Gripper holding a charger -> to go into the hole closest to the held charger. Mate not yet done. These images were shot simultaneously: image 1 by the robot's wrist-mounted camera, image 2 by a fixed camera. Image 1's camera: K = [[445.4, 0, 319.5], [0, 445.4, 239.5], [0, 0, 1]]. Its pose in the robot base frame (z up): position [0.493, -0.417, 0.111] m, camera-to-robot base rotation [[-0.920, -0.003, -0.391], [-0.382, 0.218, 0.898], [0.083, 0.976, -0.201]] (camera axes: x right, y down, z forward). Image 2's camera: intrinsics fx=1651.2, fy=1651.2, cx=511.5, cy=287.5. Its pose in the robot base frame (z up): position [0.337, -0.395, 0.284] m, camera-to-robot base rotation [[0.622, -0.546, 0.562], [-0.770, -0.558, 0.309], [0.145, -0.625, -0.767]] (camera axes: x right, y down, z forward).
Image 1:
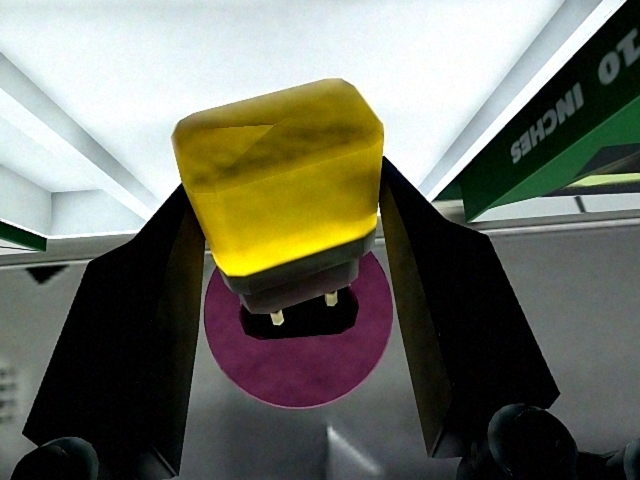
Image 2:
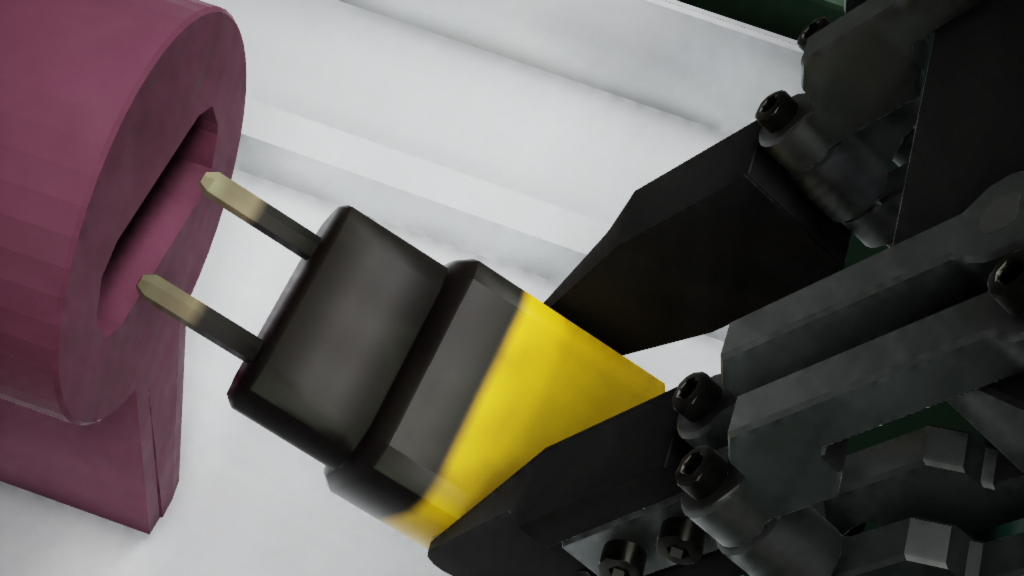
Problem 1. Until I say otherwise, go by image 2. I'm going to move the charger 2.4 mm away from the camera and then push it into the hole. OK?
Not yet. Swing the charger's rear end 14 degrees up in the image and 21 degrees toward the camera, pivoting on its leading end. Then make that move, and push it straight in.
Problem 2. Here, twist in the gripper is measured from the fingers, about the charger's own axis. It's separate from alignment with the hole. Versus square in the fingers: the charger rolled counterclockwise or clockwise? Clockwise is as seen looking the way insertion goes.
Counterclockwise
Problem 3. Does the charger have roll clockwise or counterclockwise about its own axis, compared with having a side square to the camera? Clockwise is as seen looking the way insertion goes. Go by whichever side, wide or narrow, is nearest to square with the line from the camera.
Clockwise
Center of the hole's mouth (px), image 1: x=298, y=309
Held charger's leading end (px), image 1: x=305, y=312
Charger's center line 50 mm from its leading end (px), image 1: x=289, y=213
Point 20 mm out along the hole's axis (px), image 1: x=296, y=305
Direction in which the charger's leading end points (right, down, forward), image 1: [0.05, 0.59, 0.81]
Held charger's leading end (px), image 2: x=171, y=228
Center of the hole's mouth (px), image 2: x=160, y=219
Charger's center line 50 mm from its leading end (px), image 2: x=461, y=410
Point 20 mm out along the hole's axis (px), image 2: x=292, y=264
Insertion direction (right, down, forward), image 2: [-0.94, -0.32, 0.08]
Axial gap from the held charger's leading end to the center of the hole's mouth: 2.6 mm
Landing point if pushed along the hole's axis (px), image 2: x=154, y=222
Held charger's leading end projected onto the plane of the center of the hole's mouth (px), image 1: x=305, y=313
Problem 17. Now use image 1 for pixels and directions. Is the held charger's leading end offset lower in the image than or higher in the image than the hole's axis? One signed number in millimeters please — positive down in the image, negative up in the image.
1.3
